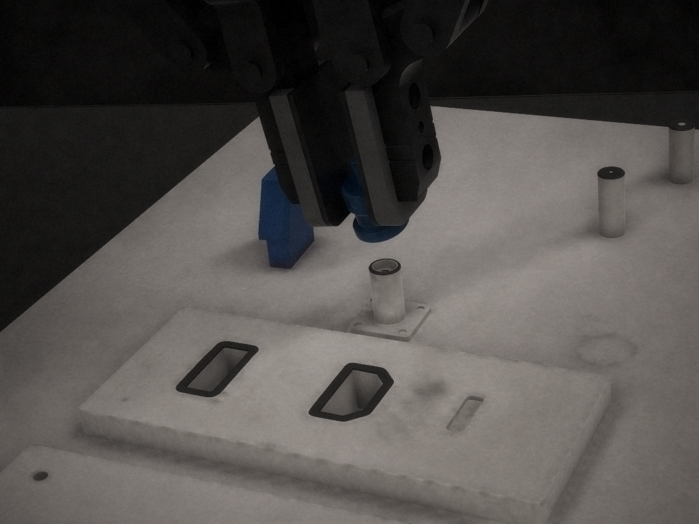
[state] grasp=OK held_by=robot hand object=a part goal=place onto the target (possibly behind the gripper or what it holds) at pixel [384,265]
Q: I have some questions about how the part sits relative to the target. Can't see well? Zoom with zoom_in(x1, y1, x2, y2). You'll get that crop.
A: zoom_in(310, 180, 430, 300)
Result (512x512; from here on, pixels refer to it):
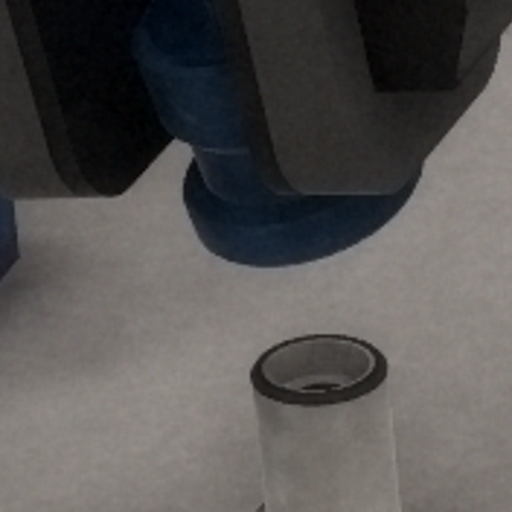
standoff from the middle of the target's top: 10.2 mm
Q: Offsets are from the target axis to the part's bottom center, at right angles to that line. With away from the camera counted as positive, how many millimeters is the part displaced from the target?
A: 2.4 mm
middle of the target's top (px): [317, 365]
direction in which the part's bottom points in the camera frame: [0.32, 0.75, 0.58]
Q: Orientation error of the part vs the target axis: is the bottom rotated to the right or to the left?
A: right
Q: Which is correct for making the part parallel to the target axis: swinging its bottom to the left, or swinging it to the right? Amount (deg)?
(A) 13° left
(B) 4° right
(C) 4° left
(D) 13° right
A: A
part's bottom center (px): [311, 197]
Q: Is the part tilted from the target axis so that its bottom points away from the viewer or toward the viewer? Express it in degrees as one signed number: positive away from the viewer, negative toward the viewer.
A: 9
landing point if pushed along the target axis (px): [325, 345]
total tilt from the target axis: 16°
